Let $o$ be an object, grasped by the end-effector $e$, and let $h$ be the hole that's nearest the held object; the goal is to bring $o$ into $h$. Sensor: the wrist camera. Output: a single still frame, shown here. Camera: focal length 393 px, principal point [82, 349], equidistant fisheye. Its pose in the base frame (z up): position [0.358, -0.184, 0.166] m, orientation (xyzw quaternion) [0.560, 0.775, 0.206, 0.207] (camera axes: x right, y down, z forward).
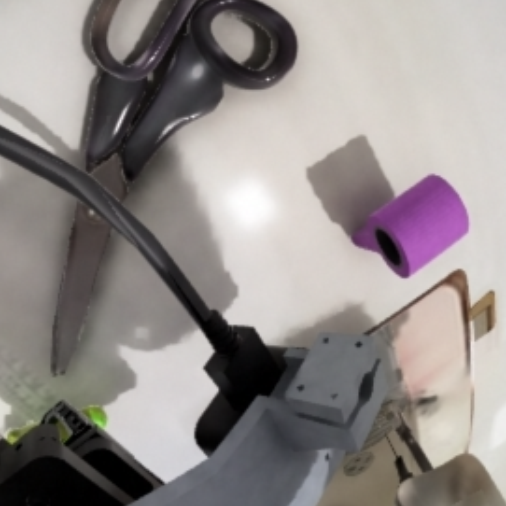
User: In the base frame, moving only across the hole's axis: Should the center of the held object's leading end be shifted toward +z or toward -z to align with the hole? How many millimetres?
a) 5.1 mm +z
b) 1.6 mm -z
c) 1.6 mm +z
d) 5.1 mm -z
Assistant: a
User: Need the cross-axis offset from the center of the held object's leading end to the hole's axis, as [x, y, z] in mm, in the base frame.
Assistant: [-0.3, -0.5, 5.1]
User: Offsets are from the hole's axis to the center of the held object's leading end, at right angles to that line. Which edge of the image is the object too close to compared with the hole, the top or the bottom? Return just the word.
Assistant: top
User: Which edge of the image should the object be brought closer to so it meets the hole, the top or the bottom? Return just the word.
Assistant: bottom
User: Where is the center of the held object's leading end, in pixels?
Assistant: [102, 416]
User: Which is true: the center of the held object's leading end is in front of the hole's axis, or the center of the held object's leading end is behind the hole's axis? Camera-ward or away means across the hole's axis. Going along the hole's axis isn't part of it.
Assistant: behind
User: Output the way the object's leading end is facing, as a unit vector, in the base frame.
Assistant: [-0.82, 0.49, 0.30]
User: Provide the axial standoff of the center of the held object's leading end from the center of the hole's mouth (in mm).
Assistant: 141.4
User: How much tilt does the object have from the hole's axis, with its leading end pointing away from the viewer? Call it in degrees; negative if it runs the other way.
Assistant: -15
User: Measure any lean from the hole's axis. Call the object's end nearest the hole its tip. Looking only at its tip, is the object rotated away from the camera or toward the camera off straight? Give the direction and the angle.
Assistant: Toward the camera, 15°
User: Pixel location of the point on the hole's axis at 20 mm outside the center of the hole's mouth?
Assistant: [350, 273]
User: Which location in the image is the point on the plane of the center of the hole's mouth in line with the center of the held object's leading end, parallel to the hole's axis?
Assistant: [381, 244]
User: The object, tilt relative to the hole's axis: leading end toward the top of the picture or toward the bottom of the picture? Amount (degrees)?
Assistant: 9 degrees down
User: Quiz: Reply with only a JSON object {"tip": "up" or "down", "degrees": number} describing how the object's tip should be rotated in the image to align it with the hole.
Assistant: {"tip": "up", "degrees": 9}
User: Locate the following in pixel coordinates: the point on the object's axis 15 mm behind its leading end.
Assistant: [80, 423]
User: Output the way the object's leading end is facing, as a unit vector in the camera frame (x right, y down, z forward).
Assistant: [0.68, -0.34, -0.65]
